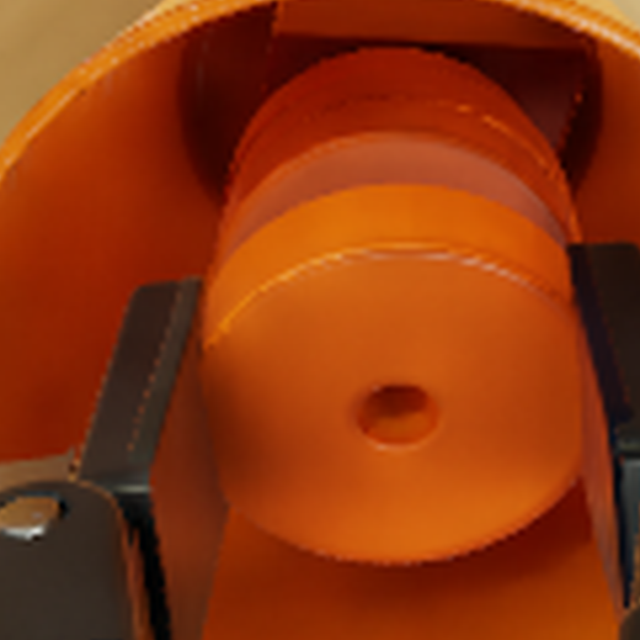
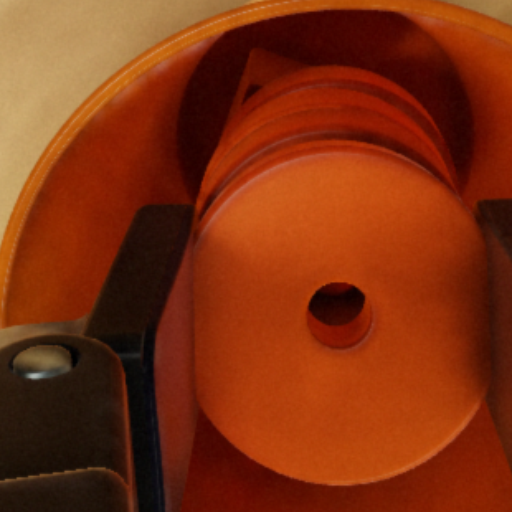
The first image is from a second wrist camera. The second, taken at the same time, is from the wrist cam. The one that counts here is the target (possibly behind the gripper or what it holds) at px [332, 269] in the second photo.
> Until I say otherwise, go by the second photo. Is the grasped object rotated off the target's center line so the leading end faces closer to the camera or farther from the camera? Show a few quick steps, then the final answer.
If it were straight, the grasped object would be seen about 24° from end-on
It's seen about 12° from end-on
Its back end leans 24 - 12 = 12° closer to the camera, so its leading end points farther from the camera
So: farther
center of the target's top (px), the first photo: [398, 309]
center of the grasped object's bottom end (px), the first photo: [397, 344]
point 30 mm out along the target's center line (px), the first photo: [397, 472]
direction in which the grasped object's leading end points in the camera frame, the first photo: [-0.06, -0.52, 0.85]
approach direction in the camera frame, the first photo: [-0.04, -0.33, 0.94]
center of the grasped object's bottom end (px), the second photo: [335, 294]
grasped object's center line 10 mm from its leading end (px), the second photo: [337, 314]
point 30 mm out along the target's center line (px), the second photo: [344, 391]
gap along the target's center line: 7.4 mm
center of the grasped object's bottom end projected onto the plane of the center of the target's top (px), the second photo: [332, 269]
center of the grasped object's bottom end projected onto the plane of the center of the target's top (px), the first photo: [397, 308]
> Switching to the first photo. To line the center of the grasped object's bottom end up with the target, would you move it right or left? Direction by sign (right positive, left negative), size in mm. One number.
0.1
